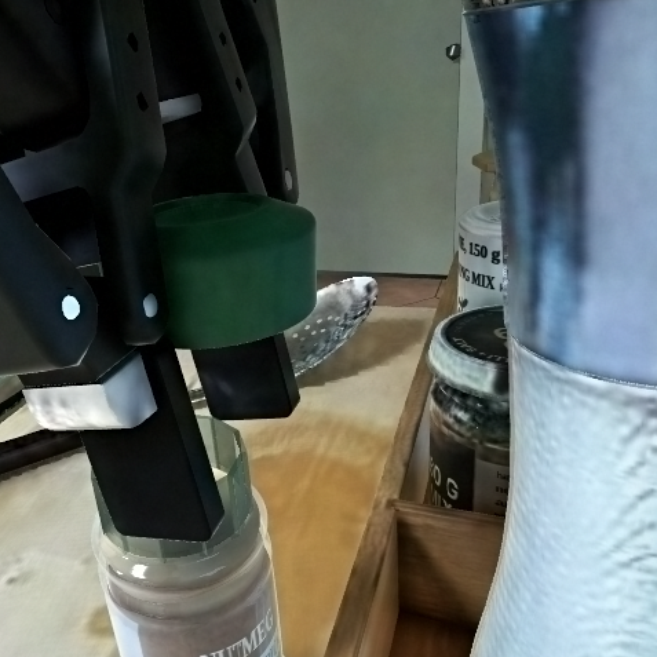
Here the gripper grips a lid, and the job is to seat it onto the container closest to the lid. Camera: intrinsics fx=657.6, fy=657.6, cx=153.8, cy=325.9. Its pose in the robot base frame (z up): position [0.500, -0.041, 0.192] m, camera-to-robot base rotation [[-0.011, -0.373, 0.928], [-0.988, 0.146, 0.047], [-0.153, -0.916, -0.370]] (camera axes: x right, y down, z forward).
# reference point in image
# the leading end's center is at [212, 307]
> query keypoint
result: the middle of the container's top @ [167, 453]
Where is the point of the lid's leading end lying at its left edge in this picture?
[111, 320]
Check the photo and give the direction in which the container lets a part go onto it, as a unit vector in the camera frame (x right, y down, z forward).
[0.15, 0.92, 0.37]
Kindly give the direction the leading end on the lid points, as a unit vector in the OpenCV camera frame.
[0.14, 0.92, 0.37]
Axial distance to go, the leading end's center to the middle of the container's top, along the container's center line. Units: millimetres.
33.5 mm
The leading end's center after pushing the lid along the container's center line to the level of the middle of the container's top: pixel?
[230, 452]
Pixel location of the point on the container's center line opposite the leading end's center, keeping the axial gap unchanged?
[142, 312]
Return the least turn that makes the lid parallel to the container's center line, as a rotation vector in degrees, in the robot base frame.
[-1, 0, 0]
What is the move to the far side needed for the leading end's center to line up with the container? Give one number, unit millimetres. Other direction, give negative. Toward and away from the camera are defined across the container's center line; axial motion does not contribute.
2.9
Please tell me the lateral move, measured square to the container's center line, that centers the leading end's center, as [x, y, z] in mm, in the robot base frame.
[2.8, 13.7, 0.0]
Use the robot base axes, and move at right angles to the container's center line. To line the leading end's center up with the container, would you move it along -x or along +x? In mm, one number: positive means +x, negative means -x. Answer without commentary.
2.8
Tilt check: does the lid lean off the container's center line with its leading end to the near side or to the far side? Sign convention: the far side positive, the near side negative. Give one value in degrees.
0
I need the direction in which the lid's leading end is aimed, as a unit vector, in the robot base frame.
[0.00, 0.02, -1.00]
